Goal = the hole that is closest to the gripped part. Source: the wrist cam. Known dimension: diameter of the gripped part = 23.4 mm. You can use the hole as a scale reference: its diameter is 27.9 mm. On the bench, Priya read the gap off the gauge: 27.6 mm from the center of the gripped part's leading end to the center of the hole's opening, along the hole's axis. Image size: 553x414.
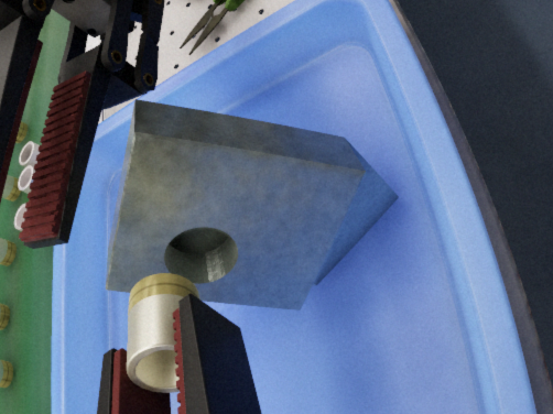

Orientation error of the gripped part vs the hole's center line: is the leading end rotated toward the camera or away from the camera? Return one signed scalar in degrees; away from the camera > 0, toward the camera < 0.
1
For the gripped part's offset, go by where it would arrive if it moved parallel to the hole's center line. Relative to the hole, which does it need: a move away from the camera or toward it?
away
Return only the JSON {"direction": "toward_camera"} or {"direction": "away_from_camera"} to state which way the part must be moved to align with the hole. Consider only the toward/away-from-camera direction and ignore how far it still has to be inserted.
{"direction": "away_from_camera"}
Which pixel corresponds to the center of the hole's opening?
[201, 256]
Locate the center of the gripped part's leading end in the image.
[164, 299]
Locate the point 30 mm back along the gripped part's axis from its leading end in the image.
[166, 370]
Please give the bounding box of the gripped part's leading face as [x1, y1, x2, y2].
[129, 272, 199, 323]
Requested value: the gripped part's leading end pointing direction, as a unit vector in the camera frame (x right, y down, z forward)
[-0.03, -0.56, 0.83]
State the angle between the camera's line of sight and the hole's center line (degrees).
41 degrees
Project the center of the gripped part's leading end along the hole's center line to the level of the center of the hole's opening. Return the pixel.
[161, 245]
